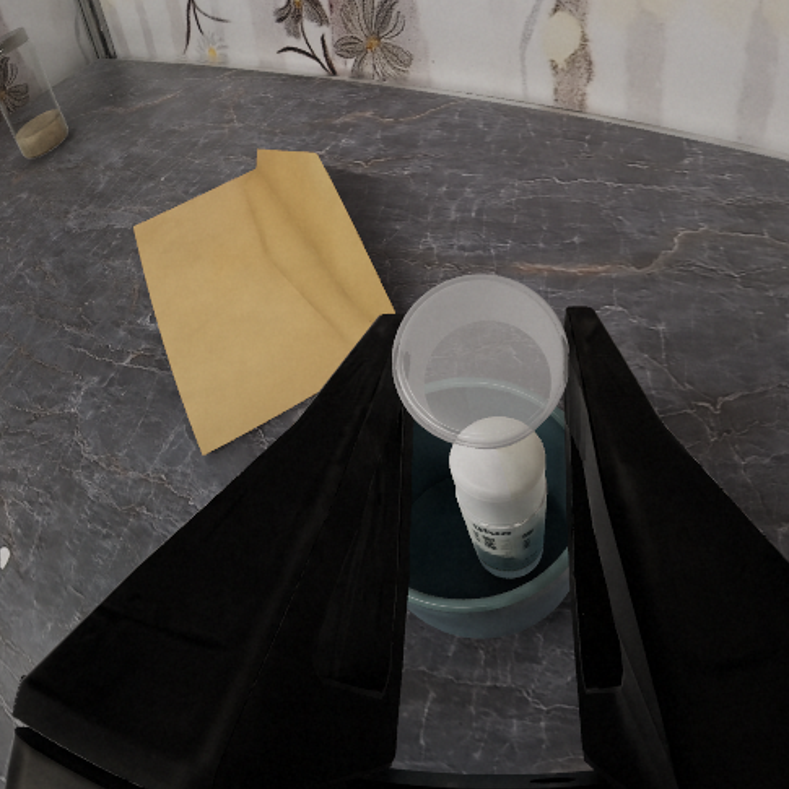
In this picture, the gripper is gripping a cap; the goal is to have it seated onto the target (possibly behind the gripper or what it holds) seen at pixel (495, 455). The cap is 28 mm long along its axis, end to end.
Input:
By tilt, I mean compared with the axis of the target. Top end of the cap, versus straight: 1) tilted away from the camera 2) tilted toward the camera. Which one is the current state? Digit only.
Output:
2
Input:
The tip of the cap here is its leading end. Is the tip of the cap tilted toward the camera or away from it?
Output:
away
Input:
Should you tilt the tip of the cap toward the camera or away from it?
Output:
toward
